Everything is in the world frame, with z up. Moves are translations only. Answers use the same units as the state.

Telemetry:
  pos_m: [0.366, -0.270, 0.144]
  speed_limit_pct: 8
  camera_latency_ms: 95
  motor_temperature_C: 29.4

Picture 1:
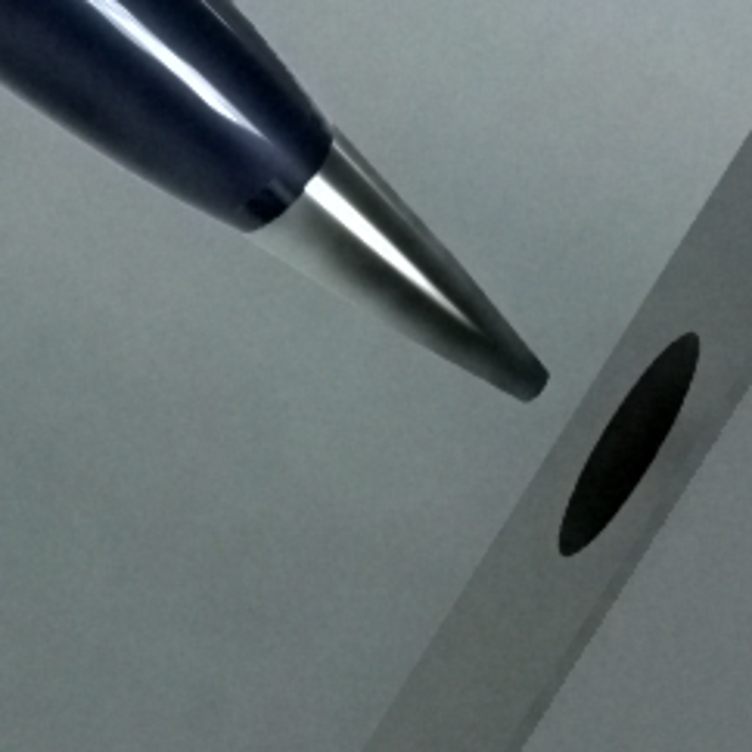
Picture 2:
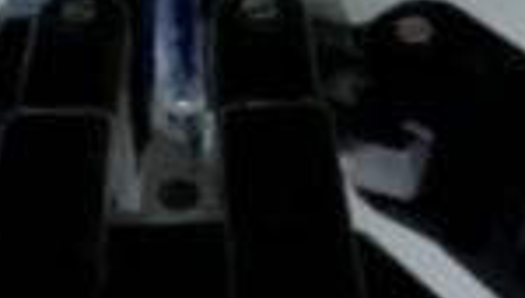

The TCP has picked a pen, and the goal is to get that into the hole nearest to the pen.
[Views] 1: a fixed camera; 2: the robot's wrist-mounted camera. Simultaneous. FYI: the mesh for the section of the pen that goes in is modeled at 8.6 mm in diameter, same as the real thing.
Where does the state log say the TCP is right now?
[0.366, -0.270, 0.144]
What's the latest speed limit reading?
8%
